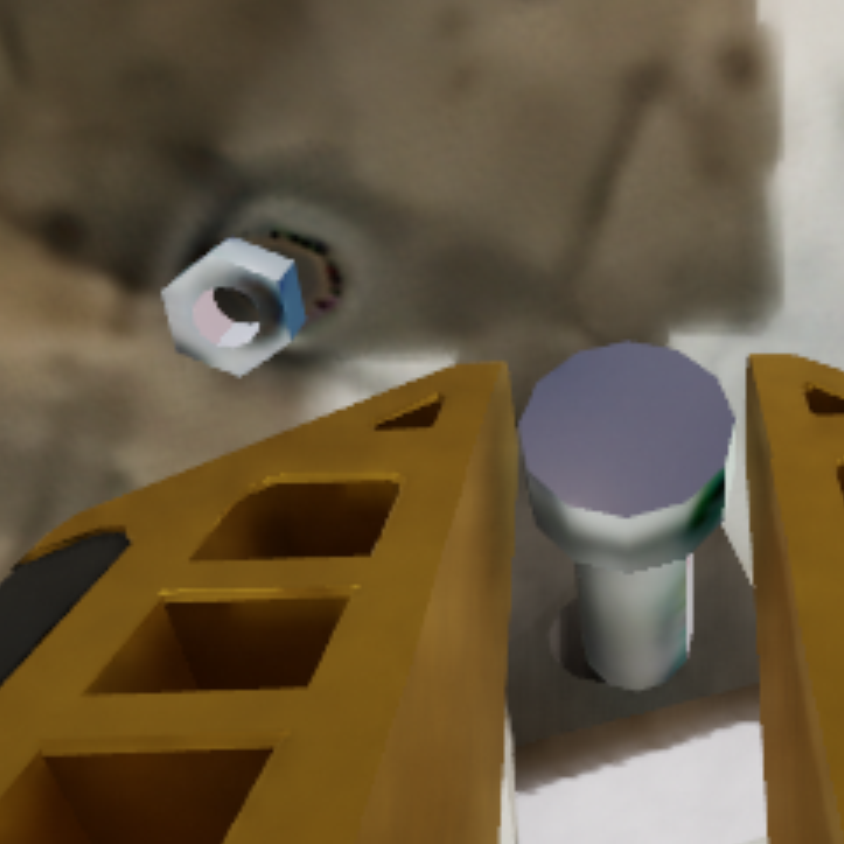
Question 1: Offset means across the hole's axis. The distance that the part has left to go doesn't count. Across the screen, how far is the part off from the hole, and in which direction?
2.9 mm to the right

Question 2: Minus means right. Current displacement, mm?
-2.9 mm

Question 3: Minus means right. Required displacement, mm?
2.9 mm

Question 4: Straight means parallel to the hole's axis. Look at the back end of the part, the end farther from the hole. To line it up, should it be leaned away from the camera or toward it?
Away

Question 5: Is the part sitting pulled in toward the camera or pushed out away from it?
Pulled in toward the camera, 5.6 mm.

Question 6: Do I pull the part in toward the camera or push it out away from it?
Push it out away from the camera, 5.6 mm.
